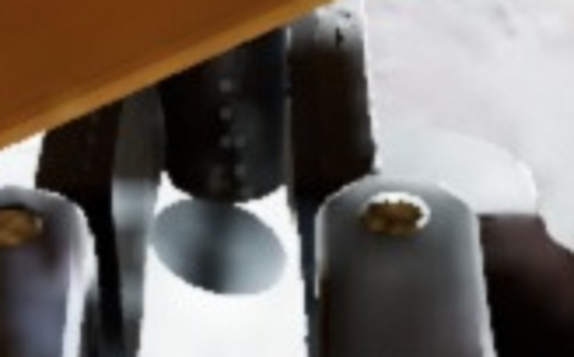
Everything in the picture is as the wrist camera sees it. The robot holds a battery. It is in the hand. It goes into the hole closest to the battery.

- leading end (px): (228, 180)
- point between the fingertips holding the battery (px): (224, 56)
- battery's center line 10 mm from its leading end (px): (223, 90)
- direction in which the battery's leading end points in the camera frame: [0.08, 0.92, 0.39]
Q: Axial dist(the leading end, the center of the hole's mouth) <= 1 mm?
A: no
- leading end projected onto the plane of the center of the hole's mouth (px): (213, 244)
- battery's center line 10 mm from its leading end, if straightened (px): (248, 96)
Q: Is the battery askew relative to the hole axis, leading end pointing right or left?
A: right
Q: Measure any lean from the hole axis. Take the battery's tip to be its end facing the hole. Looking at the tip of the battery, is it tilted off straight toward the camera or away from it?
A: Toward
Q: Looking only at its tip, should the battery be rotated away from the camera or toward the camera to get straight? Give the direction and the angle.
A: Away from the camera, 3°
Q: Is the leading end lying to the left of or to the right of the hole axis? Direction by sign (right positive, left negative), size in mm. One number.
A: -0.5
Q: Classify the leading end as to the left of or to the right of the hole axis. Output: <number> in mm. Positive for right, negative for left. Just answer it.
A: -0.5
